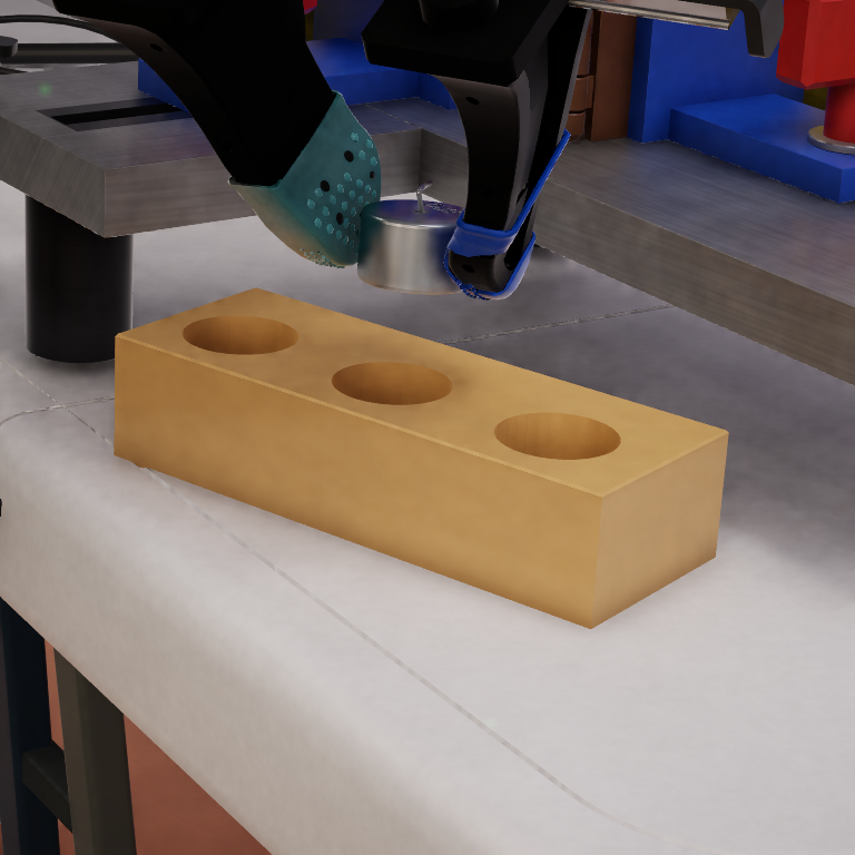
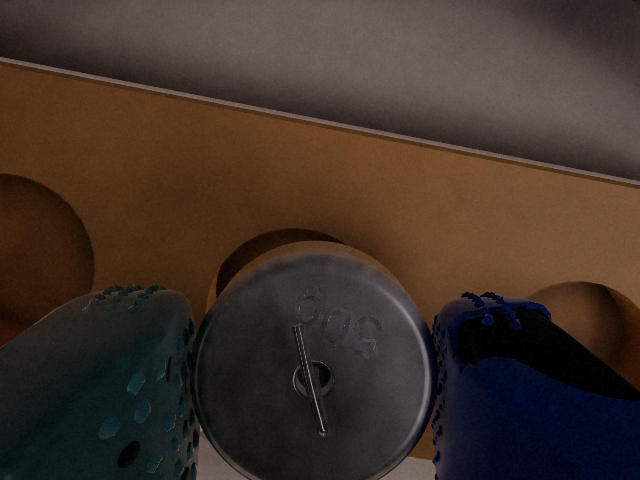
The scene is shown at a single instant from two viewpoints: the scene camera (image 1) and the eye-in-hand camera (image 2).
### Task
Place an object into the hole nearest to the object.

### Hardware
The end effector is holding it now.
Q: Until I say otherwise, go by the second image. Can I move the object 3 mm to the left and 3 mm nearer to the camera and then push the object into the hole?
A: No. That move goes the wrong way. Tilt the object's rear end 5° further from the camera, pivoting on its leading end. Shift the object 3 mm to the left and 3 mm further from the camera. Then guide it straight in.

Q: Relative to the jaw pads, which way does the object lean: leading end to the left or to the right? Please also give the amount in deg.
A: 0°
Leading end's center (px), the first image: (415,281)
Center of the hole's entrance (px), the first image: (392,383)
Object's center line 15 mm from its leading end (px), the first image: (421,210)
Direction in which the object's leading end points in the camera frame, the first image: [-0.08, 0.96, 0.28]
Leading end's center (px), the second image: (314,344)
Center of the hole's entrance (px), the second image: (294,314)
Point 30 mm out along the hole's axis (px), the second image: (290,392)
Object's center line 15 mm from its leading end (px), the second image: (313,380)
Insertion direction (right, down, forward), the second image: [-0.02, -0.18, 0.98]
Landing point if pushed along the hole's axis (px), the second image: (312,295)
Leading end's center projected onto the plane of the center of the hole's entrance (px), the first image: (409,381)

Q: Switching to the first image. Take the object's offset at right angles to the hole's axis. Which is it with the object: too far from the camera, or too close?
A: Too far from the camera, 1 mm.

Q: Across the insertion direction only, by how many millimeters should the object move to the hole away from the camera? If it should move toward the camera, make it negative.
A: -1 mm
